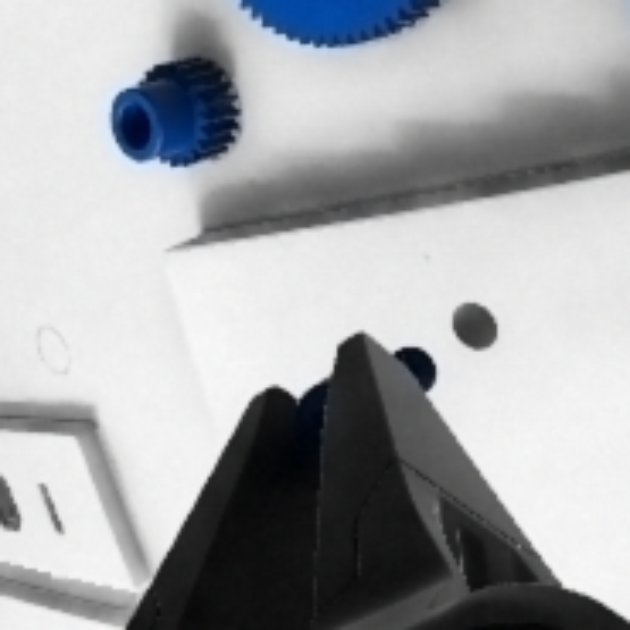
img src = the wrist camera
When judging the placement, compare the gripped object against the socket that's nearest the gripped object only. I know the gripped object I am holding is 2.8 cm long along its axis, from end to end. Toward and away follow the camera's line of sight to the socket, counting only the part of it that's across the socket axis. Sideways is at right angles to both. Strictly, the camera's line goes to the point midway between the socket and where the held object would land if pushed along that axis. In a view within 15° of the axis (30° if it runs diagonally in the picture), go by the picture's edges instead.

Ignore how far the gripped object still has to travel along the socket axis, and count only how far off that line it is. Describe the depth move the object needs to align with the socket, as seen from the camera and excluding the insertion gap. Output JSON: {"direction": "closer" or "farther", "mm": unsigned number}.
{"direction": "farther", "mm": 3.0}
